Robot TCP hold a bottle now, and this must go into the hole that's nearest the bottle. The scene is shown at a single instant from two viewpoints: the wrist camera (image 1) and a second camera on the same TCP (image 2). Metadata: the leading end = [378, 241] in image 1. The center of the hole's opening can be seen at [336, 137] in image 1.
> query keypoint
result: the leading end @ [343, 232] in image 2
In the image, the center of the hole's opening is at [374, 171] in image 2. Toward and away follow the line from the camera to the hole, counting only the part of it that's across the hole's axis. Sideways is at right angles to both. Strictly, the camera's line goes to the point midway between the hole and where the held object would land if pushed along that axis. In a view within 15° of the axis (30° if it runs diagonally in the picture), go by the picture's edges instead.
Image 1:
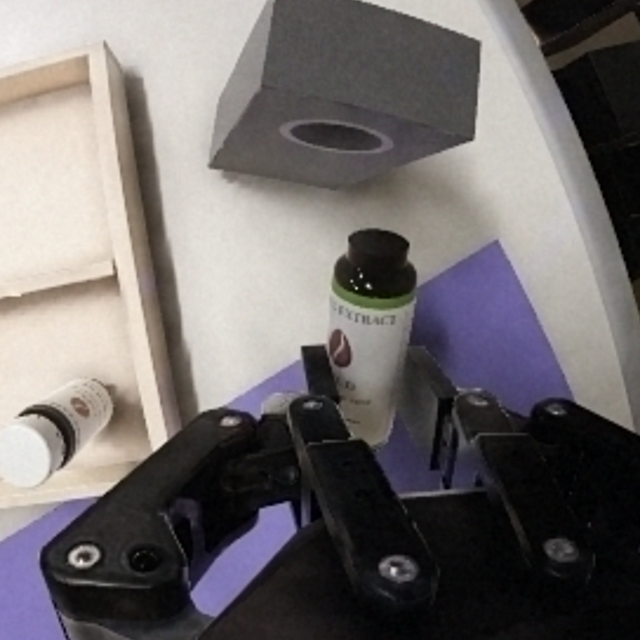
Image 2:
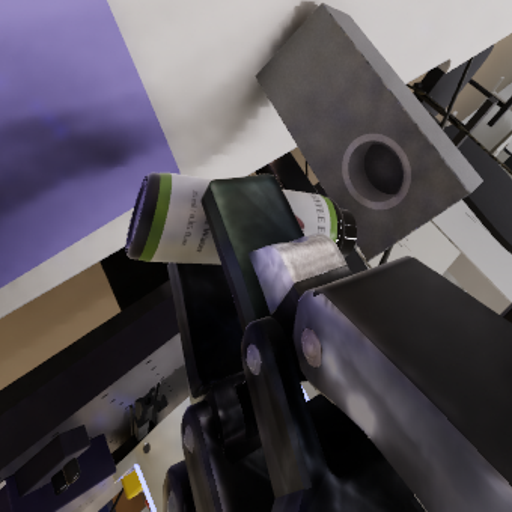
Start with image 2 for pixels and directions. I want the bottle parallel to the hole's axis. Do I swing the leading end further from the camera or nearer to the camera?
further

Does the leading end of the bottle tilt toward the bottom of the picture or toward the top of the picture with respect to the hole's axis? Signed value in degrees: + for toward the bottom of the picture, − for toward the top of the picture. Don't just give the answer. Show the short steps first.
Leading end at [343, 232]
50 mm back along its center line: [207, 220]
If it were straight, that would be at [247, 289]
The difference has a component of 80.6 px toward the top of the picture
At about 3.83 px/mm, that's 80.6 / 3.83 = 21.0 mm
Its tail end leans asin(21.0 / 50) = 25° that way, so its leading end points toward the bottom of the picture
=> 25
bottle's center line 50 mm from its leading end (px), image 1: [360, 388]
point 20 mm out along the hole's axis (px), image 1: [327, 205]
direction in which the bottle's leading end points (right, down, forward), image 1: [0.00, -0.78, -0.62]
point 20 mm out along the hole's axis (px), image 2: [353, 178]
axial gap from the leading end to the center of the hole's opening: 28.9 mm
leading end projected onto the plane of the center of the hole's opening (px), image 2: [376, 213]
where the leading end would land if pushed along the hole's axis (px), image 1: [392, 135]

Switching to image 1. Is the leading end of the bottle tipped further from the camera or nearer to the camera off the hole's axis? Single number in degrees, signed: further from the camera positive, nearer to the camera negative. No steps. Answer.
-31
